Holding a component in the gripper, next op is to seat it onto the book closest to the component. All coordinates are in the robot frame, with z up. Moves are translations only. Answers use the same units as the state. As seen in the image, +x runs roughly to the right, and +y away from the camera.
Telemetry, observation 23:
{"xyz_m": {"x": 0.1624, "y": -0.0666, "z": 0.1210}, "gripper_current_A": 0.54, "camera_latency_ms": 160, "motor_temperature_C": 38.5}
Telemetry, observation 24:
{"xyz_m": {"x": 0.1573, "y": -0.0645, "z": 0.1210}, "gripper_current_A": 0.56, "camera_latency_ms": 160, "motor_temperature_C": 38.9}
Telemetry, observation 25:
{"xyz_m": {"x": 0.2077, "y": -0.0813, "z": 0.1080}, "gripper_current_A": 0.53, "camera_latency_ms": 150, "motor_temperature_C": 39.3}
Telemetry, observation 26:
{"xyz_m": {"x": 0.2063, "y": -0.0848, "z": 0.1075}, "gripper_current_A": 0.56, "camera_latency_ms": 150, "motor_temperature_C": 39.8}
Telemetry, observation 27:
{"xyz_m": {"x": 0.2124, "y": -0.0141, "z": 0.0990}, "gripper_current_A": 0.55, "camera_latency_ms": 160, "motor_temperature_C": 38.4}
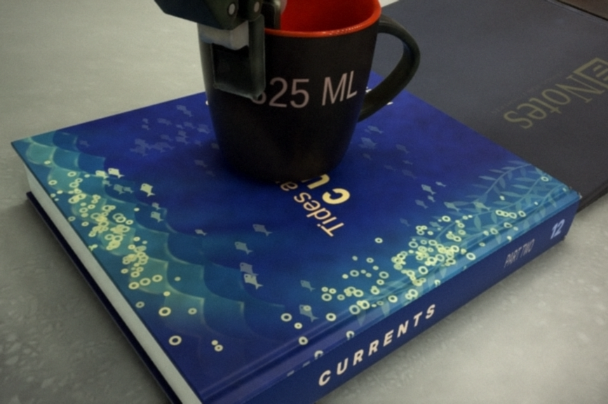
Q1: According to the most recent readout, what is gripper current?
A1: 0.55 A
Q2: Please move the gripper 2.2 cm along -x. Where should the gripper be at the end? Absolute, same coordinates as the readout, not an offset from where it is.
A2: {"x": 0.1904, "y": -0.0141, "z": 0.0990}
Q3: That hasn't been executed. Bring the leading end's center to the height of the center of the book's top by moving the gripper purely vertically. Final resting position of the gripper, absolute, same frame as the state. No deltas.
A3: {"x": 0.2124, "y": -0.0141, "z": 0.0944}
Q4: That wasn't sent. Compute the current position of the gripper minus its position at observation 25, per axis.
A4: {"x": 0.0047, "y": 0.0672, "z": -0.0090}
